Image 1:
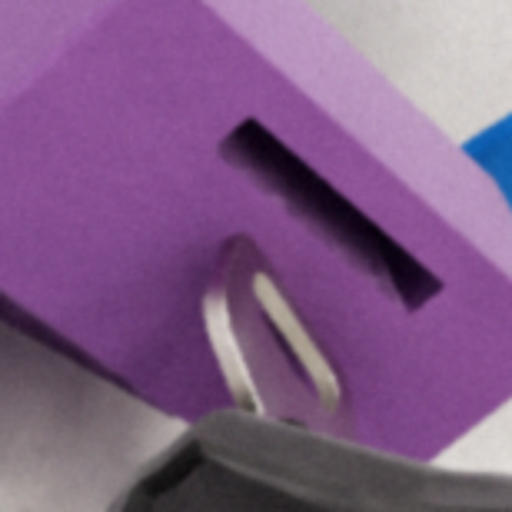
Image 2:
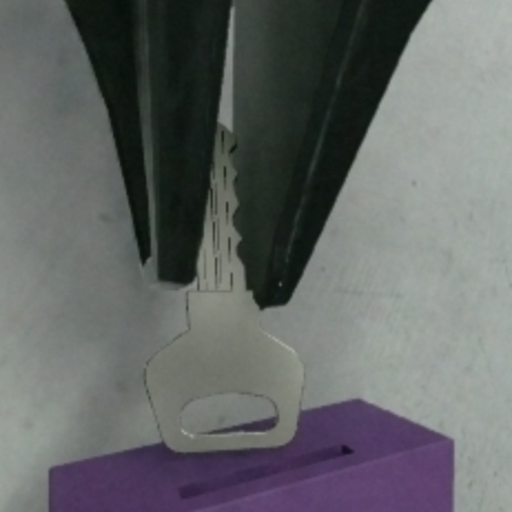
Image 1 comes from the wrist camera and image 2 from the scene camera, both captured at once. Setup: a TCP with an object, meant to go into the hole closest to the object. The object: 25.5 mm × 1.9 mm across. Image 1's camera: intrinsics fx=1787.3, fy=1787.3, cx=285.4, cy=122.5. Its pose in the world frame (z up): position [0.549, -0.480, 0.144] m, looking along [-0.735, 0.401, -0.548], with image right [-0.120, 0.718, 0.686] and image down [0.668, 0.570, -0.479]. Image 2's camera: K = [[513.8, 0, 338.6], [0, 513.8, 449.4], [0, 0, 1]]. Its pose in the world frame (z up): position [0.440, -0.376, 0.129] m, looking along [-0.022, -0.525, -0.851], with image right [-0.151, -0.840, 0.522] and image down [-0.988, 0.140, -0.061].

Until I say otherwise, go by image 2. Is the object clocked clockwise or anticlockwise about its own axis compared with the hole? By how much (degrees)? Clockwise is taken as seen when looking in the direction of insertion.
12° clockwise
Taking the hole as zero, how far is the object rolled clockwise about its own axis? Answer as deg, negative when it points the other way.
12
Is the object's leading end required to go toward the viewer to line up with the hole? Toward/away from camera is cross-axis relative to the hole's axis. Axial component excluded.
yes
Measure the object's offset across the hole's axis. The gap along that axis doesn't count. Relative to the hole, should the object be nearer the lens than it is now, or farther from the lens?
Nearer
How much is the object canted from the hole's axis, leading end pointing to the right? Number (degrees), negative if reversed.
-5
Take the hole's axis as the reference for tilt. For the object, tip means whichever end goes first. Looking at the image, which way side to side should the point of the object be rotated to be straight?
Right
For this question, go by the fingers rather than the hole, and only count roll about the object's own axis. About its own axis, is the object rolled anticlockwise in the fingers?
no
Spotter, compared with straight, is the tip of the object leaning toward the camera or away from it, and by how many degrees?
Toward the camera, 12°
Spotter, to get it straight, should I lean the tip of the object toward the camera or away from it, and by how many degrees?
Away from the camera, 12°
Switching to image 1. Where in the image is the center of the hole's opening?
(333, 220)
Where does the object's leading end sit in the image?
(289, 306)
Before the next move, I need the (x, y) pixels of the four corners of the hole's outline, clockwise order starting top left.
(210, 149), (250, 115), (446, 285), (409, 315)
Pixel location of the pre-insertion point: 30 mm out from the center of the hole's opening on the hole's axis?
(426, 451)
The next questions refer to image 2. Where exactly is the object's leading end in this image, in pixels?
(232, 450)
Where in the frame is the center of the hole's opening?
(270, 469)
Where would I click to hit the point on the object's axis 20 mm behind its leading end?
(224, 326)
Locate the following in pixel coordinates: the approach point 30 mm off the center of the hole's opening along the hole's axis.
(242, 264)
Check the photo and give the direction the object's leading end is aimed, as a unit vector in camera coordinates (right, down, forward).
[0.03, 0.99, 0.15]
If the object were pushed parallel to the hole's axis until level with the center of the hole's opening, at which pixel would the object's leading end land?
(233, 457)
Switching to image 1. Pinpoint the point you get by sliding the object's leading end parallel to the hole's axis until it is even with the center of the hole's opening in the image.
(286, 297)
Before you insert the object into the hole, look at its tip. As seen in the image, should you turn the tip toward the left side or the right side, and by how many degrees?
The left side, 13 degrees
